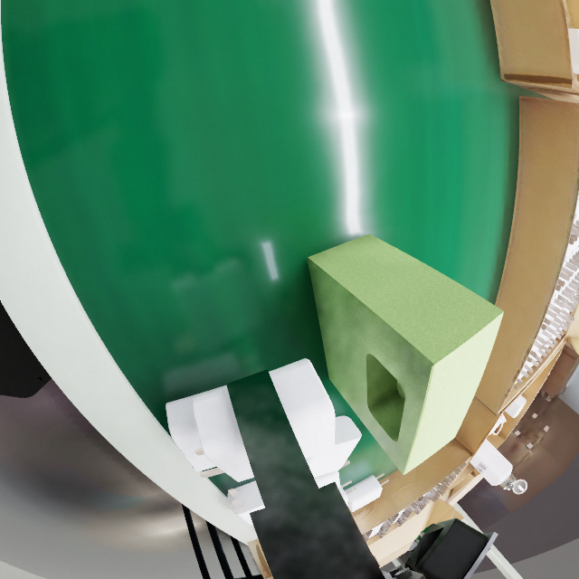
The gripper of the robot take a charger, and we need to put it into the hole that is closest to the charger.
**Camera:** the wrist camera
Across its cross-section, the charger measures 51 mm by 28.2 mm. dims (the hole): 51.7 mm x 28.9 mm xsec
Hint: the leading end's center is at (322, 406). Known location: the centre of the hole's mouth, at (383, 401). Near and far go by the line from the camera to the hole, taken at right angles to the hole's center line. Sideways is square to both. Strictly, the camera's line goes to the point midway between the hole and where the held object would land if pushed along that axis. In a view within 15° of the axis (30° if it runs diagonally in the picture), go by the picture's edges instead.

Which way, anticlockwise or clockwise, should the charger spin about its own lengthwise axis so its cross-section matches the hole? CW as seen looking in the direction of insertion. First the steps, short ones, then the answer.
Across its leading end, its midline runs from (310, 382) to (335, 433)
Matched to the hole, that would run from (310, 385) to (335, 431)
So it's rolled about 9° clockwise
So: anticlockwise

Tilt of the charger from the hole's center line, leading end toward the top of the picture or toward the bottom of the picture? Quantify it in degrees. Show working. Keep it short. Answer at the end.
Leading end at (322, 406)
50 mm back along its center line: (216, 444)
If it were straight, that would be at (219, 453)
The difference has a component of 9.3 px toward the top of the picture
At about 2.24 px/mm, that's 9.3 / 2.24 = 4.2 mm
Its rear end leans asin(4.2 / 50) = 5° that way, so its leading end points toward the bottom of the picture
So: 5° down

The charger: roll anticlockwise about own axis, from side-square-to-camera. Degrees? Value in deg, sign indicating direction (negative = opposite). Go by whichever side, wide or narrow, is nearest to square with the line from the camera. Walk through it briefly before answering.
Across its leading end, its midline runs from (310, 382) to (335, 433)
Square to the camera, that would run from (310, 378) to (334, 435)
So it's rolled about 24° anticlockwise
So: +24

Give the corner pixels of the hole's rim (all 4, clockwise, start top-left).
(365, 347), (406, 389), (396, 445), (367, 409)

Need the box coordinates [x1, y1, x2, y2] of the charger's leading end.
[307, 358, 336, 446]

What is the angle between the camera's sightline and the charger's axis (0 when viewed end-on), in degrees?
82

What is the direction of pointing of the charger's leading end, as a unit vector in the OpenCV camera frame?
[0.93, -0.32, 0.18]

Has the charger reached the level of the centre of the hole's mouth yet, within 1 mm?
no

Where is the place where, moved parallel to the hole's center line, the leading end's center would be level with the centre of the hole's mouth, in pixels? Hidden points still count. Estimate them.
(374, 378)
